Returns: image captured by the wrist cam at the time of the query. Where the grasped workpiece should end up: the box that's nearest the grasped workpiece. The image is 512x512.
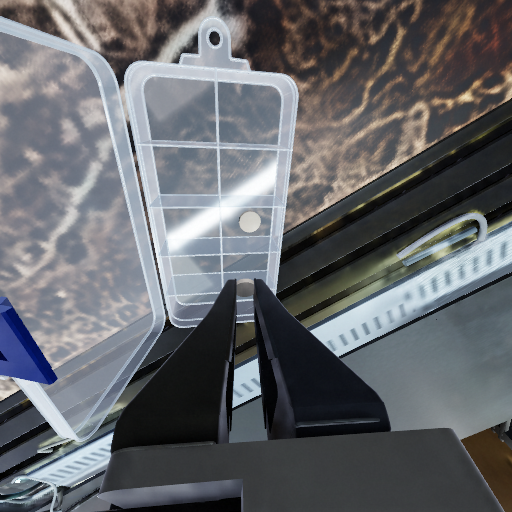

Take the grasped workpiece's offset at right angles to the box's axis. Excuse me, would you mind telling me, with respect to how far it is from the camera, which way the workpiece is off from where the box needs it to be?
Too far from the camera

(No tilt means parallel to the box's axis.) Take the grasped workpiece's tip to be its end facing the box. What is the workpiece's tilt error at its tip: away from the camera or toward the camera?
The tip is off by 11° toward the camera.

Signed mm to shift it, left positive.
-4.5 mm
